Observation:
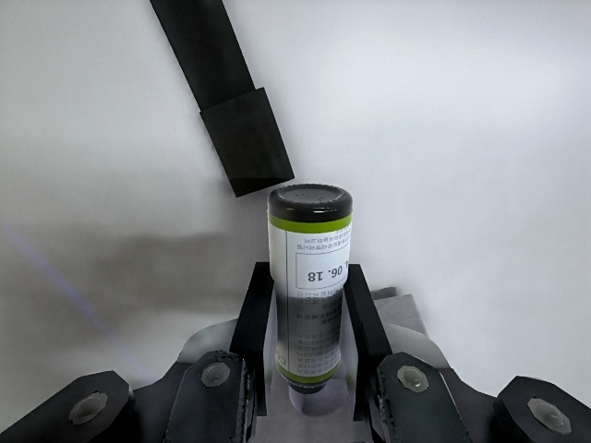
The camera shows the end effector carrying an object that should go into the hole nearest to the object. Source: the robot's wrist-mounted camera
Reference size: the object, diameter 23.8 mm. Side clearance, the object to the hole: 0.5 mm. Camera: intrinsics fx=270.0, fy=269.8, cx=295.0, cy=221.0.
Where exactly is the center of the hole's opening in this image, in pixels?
x=319, y=381
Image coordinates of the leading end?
x=307, y=373
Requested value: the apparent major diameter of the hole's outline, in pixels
68 px
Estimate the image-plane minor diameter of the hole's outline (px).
57 px
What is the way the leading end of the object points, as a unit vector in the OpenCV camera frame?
[0.00, 0.93, 0.38]
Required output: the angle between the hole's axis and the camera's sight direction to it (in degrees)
40.1 degrees
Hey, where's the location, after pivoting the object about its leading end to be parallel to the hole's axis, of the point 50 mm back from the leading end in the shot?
x=256, y=262
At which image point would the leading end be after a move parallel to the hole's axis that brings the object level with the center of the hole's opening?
x=311, y=383
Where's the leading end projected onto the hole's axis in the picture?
x=315, y=372
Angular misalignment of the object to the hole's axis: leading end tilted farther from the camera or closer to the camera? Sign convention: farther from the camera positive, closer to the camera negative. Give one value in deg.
7.0
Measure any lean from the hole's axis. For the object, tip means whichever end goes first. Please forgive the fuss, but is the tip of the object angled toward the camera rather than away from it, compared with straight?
No
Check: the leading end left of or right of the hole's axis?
left
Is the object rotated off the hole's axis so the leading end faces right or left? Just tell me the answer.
left
